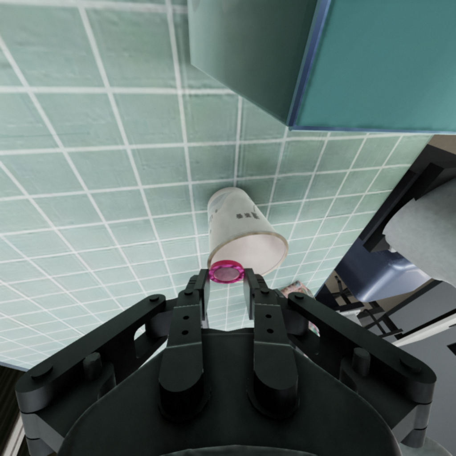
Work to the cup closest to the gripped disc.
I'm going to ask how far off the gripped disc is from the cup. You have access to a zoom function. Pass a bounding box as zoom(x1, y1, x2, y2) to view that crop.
zoom(120, 90, 370, 340)
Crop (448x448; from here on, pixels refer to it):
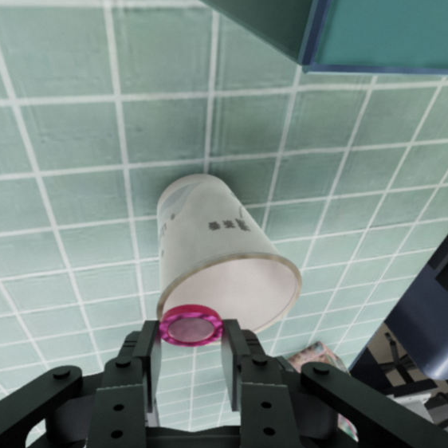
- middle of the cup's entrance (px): (231, 305)
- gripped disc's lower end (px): (190, 319)
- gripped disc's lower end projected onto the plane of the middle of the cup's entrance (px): (188, 310)
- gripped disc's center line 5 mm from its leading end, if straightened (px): (193, 328)
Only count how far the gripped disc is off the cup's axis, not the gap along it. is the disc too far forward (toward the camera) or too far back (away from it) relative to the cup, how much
too far forward, 7 mm
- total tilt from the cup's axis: 11.4°
